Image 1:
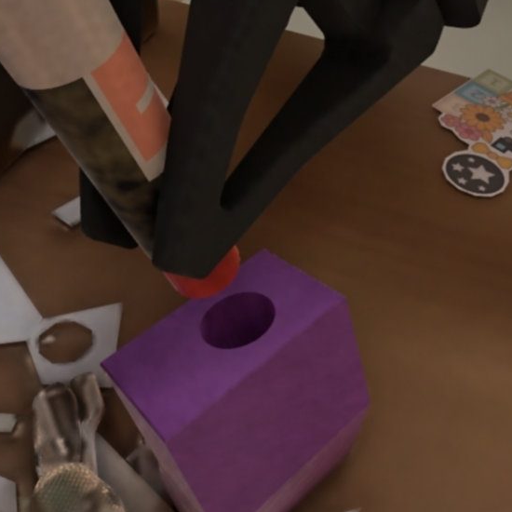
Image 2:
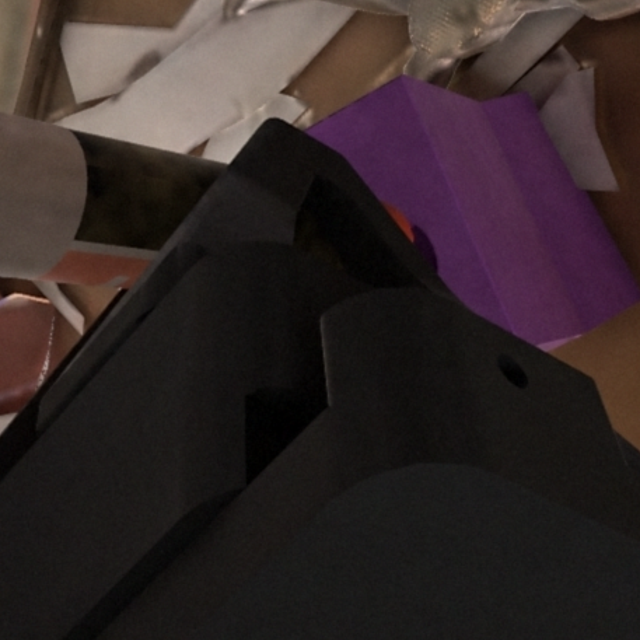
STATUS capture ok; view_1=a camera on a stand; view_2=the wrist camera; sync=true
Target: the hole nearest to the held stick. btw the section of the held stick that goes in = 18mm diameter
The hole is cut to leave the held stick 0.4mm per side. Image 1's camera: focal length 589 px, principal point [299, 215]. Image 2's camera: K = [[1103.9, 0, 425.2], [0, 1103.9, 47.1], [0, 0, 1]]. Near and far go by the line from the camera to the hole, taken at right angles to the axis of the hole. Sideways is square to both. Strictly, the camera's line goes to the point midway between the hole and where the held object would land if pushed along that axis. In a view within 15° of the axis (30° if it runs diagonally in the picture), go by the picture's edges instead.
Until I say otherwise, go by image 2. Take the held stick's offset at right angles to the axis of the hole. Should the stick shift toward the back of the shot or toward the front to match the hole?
Toward the back
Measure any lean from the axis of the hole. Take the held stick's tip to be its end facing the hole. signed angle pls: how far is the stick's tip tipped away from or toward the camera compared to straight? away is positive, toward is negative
-15°
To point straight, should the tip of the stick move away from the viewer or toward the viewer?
away
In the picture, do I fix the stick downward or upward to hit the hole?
Fix it downward in the picture.
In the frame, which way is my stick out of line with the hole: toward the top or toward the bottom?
top
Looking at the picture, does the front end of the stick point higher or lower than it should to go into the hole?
lower
